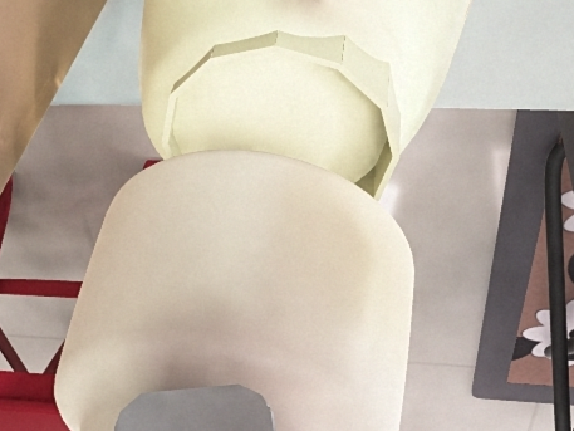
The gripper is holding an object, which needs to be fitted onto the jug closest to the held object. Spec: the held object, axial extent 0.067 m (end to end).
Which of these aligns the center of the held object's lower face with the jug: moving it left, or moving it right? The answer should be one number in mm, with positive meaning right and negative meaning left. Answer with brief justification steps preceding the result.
Leading end at x=257, y=257, jug at x=278, y=149
Gap along the axis ≈ 31.3 mm
Pushed straight on, it lands at x=278, y=150
Its miss has a component of 0.4 px right
Scale that way ≈ 4.64 px/mm
Offset = 0.4 / 4.64 = 0.1 mm
=> -0.1

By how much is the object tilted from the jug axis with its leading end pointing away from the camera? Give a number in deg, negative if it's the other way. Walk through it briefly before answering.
Leading end at x=257, y=257
20 mm back along its center line: x=238, y=348
If it were straight, that would be at x=240, y=343
The difference has a component of 5.6 px away from the camera
At about 3.44 px/mm, that's 5.6 / 3.44 = 1.6 mm
Its back end leans asin(1.6 / 20) = 5° that way, so its leading end points towards the camera
=> -5
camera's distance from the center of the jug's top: 16.8 cm
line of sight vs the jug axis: 40°
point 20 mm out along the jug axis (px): x=265, y=214
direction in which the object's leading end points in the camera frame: [0.17, -0.75, 0.64]
